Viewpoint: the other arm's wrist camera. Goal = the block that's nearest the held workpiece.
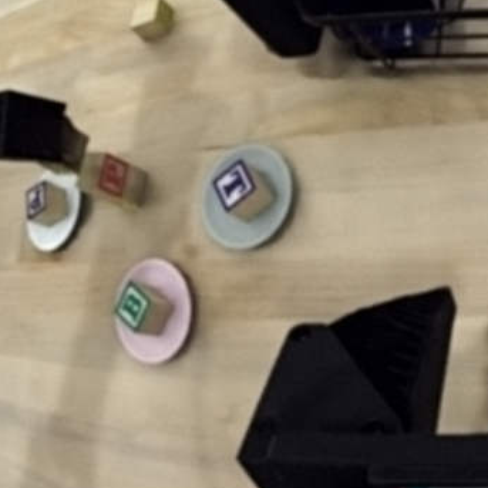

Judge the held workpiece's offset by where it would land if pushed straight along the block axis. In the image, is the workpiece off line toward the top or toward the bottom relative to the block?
Toward the top

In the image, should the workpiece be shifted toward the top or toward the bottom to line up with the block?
Toward the bottom

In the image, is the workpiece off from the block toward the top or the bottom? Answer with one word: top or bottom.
top

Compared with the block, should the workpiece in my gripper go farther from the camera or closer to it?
It should go closer to the camera.
